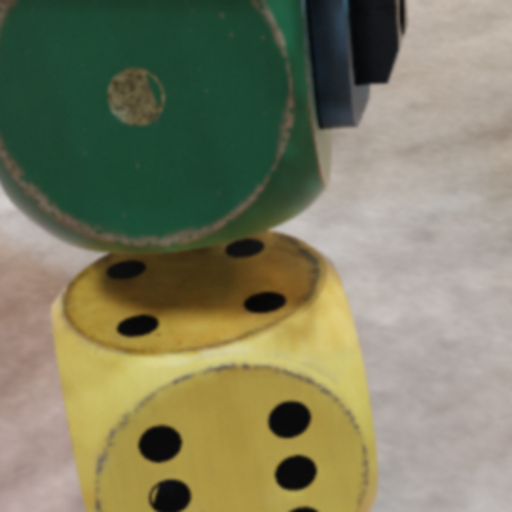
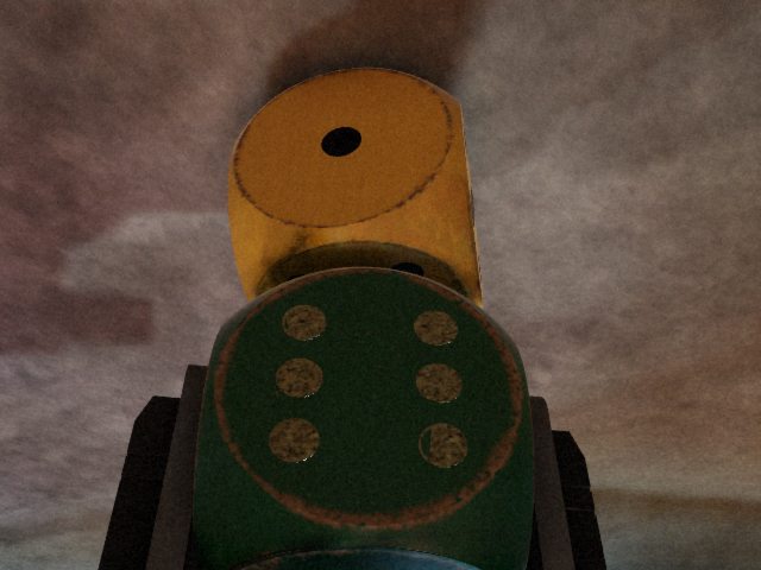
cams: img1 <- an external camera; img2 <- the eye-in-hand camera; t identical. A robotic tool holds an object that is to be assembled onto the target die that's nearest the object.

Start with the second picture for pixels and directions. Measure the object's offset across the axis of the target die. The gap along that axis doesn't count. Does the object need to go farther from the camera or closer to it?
Farther from the camera, by 5.7 mm.
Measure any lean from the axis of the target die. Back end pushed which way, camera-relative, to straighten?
Away from the camera.
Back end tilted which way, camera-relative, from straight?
Toward the camera.
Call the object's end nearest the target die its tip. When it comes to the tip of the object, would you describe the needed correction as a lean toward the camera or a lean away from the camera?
Toward
